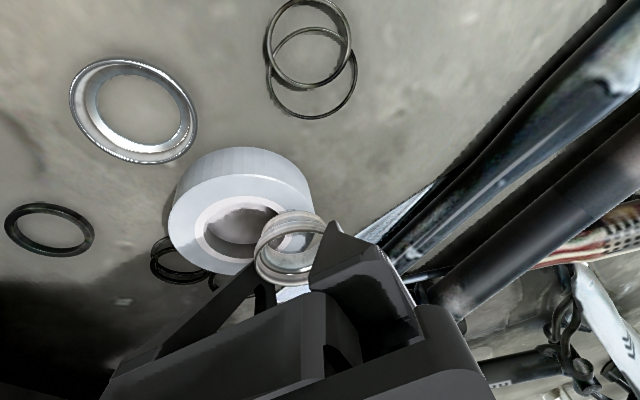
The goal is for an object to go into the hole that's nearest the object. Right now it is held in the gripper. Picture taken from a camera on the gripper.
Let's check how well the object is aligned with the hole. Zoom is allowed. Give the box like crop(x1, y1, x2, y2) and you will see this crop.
crop(150, 120, 430, 400)
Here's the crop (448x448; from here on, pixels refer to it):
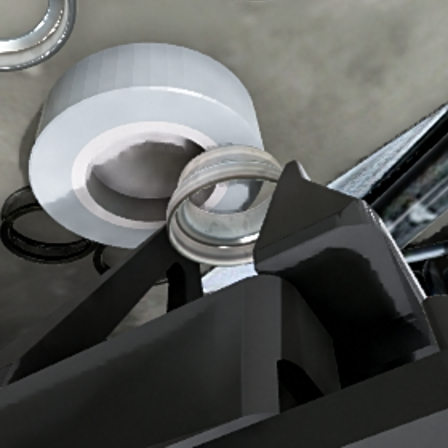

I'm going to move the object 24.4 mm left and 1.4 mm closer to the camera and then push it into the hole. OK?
Yes. It's already straight, so go ahead.

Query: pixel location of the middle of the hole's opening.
(153, 180)

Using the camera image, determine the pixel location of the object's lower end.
(231, 182)

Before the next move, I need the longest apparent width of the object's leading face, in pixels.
105

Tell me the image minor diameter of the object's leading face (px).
72

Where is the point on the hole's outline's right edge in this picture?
(218, 174)

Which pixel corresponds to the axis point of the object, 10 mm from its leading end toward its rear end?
(234, 206)

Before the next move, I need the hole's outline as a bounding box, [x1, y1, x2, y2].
[85, 131, 217, 221]

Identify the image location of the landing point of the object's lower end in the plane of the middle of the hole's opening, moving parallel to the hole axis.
(230, 176)

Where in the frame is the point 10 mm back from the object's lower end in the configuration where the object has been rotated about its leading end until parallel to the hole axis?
(234, 206)
